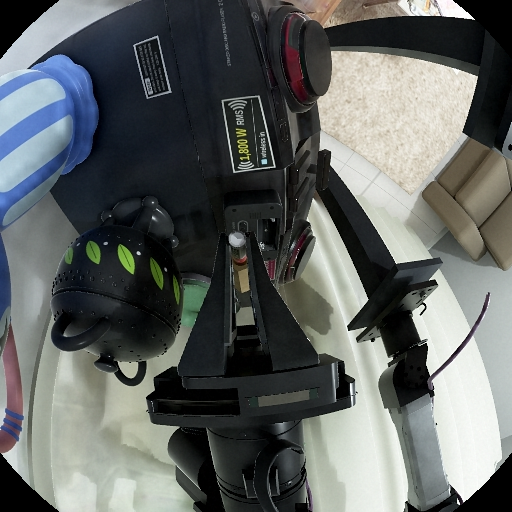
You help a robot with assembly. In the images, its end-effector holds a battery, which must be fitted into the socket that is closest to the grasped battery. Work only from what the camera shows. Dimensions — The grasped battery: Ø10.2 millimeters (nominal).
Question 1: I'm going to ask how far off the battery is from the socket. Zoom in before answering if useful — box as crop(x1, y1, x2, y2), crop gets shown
crop(210, 170, 310, 270)
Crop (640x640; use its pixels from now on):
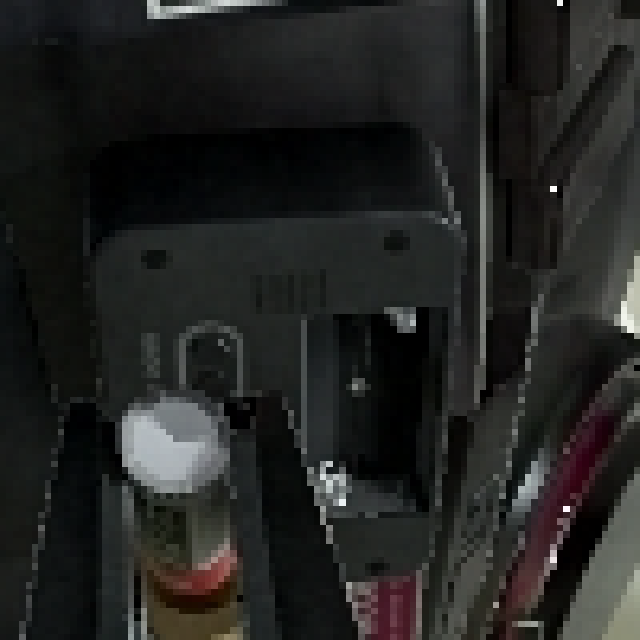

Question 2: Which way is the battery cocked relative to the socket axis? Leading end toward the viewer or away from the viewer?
Away

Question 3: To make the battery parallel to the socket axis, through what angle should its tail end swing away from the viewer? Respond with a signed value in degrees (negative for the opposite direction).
14

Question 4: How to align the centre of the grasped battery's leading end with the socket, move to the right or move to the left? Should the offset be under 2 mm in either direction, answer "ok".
ok

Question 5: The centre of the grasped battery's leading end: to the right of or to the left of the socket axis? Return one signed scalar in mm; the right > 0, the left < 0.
-0.5

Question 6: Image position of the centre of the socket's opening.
x=196, y=561

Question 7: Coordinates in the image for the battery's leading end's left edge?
x=150, y=560

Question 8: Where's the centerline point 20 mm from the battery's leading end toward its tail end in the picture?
x=185, y=511

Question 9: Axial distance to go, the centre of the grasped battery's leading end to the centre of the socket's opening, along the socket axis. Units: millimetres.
0.8 mm

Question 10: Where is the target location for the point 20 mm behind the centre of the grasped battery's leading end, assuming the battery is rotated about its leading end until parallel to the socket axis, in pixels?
x=181, y=470

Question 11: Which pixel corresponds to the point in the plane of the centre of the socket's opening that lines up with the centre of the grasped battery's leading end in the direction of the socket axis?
x=192, y=559
